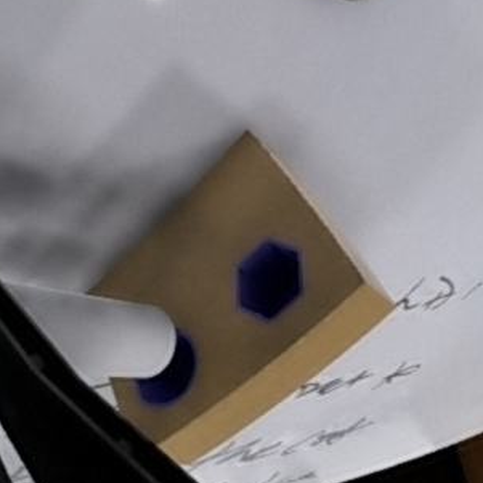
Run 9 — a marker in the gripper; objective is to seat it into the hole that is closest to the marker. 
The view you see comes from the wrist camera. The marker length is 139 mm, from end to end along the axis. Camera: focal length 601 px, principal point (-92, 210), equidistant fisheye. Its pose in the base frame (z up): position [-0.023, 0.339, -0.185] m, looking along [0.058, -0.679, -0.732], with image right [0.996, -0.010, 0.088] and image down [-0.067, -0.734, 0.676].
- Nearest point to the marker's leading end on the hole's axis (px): (133, 360)
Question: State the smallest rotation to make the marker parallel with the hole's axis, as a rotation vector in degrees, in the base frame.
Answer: [-3, -6, -4]
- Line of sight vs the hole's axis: 38°
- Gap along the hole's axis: 12.6 mm
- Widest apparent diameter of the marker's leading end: 71 px
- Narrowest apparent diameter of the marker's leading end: 54 px
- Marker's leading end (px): (150, 342)
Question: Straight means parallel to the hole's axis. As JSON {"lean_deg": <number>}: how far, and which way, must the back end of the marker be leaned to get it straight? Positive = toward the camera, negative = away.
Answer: {"lean_deg": -2}
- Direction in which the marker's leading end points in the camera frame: [0.87, 0.20, 0.45]
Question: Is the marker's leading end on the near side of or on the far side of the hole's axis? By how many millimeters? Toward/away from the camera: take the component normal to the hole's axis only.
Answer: 3.7 mm to the near side
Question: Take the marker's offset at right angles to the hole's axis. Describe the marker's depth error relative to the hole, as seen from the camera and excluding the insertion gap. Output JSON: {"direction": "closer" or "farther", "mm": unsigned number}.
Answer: {"direction": "closer", "mm": 3.7}
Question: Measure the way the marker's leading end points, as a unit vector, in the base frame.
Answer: [0.88, -0.46, -0.11]
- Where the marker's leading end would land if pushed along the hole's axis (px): (180, 351)
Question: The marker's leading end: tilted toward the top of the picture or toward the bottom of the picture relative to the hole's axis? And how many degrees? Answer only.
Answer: 7° up
